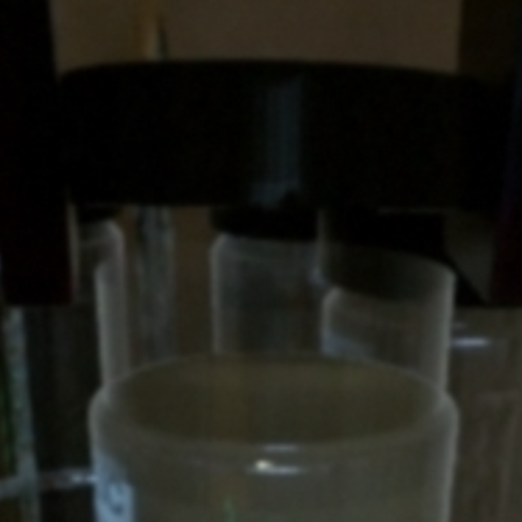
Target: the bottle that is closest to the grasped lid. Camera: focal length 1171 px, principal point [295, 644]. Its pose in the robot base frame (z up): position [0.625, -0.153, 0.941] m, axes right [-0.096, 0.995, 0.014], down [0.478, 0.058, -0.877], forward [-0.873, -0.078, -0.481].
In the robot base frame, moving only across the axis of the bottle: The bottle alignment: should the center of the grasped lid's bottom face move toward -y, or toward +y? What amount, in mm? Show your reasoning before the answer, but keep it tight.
Move to the right ≈ 0.2 mm, along [-0.11, 0.99, 0.00]
Move away from the viewer ≈ -0.1 mm, along [-0.99, -0.11, 0.00]
y: 0.2 × 0.99 + -0.1 × -0.11 = 0.2 mm
Final answer: +y, 0.2 mm
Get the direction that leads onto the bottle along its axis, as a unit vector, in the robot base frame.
[0.00, 0.00, -1.00]
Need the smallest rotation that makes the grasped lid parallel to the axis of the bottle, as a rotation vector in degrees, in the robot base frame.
[-1, 8, 0]
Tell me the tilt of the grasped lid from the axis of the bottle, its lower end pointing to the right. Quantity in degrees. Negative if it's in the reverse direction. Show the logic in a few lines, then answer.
Lower end at [272, 207]
10 mm back along its center line: [273, 106]
If it were straight, that would be at [272, 106]
The difference has a component of 0.4 px to the right
At about 9.52 px/mm, that's 0.4 / 9.52 = 0.0 mm
Its upper end leans asin(0.0 / 10) = 0° that way
Final answer: 0
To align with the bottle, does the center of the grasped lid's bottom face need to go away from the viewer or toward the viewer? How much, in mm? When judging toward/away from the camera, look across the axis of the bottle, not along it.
Toward, 0.1 mm
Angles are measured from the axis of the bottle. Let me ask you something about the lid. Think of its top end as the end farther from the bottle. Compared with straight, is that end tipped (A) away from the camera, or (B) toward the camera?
A
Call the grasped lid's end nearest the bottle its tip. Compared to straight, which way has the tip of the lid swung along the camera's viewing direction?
Toward the camera
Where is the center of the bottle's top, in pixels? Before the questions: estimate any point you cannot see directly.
[273, 392]
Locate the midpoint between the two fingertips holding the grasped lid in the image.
[272, 289]
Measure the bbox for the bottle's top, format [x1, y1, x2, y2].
[91, 346, 451, 453]
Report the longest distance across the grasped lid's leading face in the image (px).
422 px
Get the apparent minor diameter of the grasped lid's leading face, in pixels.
3 px
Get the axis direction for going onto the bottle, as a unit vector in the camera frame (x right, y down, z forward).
[-0.01, 0.88, 0.48]
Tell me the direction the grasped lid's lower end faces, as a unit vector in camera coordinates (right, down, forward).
[-0.02, 0.93, 0.36]
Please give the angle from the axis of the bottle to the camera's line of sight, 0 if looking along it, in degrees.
73°
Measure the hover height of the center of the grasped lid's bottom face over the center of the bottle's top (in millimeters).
20.5 mm
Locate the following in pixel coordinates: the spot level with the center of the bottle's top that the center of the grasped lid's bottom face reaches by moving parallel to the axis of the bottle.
[271, 392]
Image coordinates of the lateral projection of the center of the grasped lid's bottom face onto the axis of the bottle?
[274, 207]
